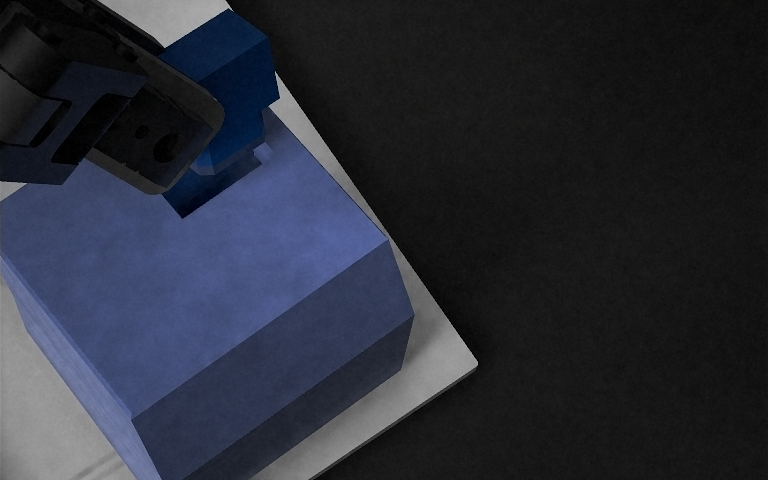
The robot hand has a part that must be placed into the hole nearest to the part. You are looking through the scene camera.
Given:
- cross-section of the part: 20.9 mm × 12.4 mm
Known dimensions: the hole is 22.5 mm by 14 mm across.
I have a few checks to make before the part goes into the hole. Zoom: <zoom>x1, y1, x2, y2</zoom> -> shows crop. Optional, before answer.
<zoom>150, 0, 460, 310</zoom>
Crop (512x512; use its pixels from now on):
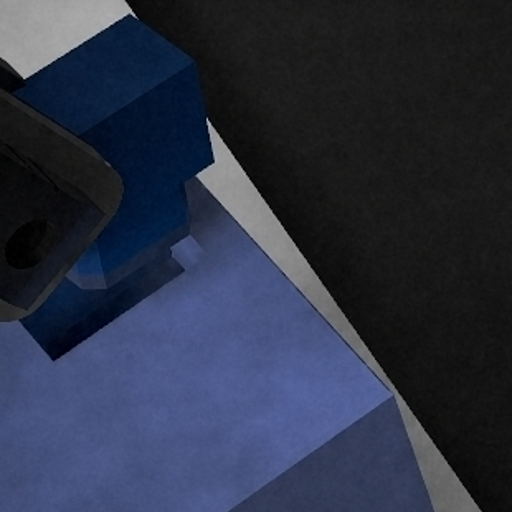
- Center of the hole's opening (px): [99, 272]
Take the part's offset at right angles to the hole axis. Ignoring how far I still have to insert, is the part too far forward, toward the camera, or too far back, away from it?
It's too far forward.
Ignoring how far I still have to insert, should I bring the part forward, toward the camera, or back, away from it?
I should bring it back.
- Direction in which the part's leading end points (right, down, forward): [0.12, 0.70, 0.70]
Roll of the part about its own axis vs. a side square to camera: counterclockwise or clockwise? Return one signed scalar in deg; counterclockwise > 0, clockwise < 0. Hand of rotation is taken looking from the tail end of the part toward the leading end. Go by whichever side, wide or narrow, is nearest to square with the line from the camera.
30
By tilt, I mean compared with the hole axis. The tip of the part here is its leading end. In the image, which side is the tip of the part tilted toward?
Left
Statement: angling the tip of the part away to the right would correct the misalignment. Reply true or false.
true
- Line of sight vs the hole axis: 37 degrees
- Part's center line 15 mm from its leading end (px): [106, 151]
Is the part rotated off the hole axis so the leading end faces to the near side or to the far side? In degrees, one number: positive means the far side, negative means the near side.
-10
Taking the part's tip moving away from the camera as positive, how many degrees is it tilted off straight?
-10°
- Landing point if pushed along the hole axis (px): [136, 269]
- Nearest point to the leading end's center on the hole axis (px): [89, 248]
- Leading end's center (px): [127, 245]
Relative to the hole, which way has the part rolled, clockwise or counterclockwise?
Counterclockwise
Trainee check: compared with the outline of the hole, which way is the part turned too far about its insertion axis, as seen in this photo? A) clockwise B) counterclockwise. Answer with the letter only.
B
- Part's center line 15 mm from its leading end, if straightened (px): [97, 172]
